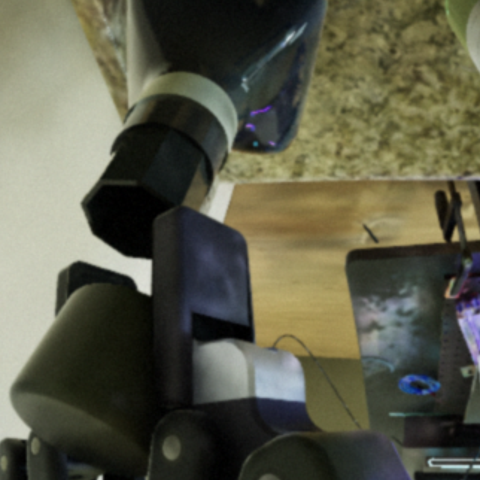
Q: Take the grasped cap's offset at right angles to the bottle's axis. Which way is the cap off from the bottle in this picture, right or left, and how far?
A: Right, 10.8 mm

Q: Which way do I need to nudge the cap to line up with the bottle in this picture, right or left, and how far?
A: Left, 10.8 mm

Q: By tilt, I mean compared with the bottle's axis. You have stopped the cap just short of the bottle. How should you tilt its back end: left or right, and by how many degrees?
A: Right, 5°

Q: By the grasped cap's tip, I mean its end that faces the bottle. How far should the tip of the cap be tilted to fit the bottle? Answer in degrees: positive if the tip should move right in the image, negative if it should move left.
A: -5°

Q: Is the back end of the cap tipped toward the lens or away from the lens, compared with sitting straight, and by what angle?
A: Toward the lens, 3°

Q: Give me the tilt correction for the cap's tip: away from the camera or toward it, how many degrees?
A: Toward the camera, 3°

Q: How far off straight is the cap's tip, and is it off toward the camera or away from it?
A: 3°, away from the camera

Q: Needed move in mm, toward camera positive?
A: 6.4 mm

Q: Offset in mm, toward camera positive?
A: -6.4 mm
